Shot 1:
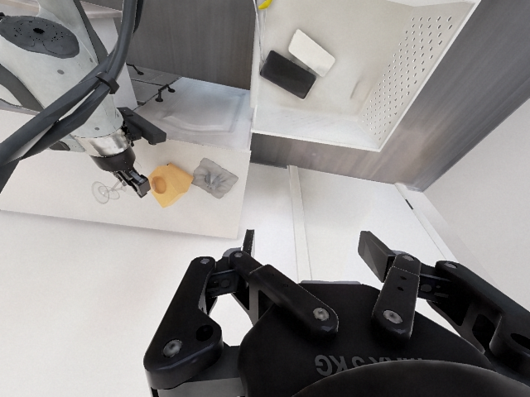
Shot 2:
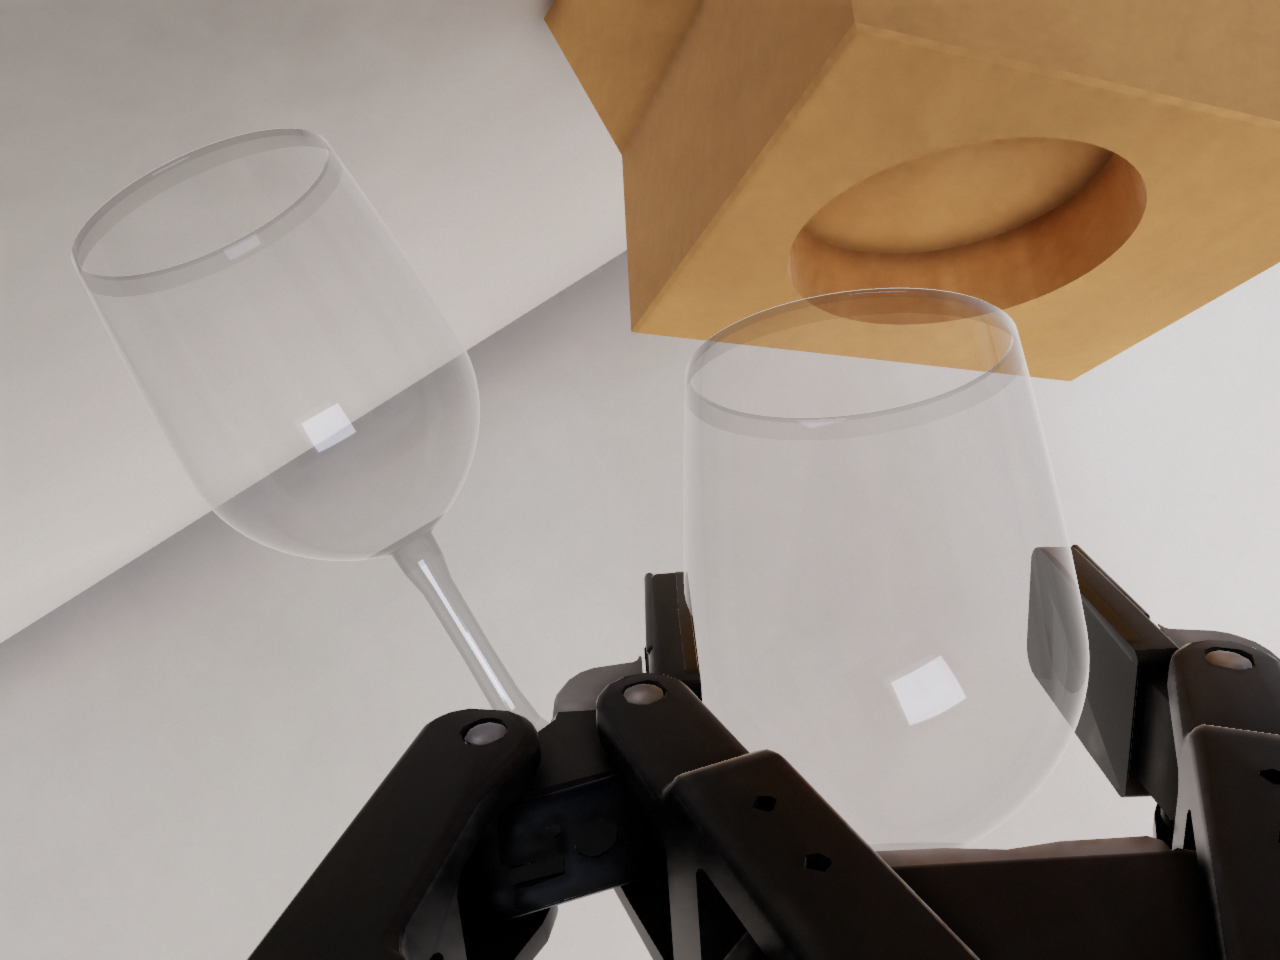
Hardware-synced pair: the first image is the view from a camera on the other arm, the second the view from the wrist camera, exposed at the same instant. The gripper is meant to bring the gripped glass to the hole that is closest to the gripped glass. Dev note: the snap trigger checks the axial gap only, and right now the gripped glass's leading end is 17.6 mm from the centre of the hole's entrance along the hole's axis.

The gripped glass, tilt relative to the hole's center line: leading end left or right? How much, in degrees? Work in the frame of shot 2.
Right, 1°
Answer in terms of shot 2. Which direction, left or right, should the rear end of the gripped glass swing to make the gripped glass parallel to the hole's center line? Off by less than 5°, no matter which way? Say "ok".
ok
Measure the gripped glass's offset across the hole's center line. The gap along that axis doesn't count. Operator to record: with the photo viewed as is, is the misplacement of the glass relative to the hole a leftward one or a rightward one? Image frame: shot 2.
Leftward
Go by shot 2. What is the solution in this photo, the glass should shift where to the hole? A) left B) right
B
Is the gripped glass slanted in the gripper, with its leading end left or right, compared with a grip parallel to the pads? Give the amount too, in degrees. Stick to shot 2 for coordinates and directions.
0°
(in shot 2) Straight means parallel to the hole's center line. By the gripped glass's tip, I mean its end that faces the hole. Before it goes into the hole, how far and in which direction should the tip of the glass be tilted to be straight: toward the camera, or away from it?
2° away from the camera
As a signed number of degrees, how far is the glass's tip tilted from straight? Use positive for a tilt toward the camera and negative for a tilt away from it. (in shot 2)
+2°
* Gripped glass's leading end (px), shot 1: (148, 183)
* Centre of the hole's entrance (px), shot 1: (158, 185)
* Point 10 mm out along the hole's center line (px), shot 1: (156, 185)
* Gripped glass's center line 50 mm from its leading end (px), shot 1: (132, 186)
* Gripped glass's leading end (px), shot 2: (846, 361)
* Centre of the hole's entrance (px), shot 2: (959, 245)
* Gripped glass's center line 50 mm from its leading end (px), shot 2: (882, 677)
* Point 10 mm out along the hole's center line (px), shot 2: (968, 300)
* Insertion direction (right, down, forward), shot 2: [-0.05, -0.95, 0.32]
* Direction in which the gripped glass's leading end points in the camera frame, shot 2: [-0.05, -0.96, 0.29]
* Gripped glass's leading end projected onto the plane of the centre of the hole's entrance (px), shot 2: (834, 265)
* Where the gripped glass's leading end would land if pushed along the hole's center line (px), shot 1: (153, 182)
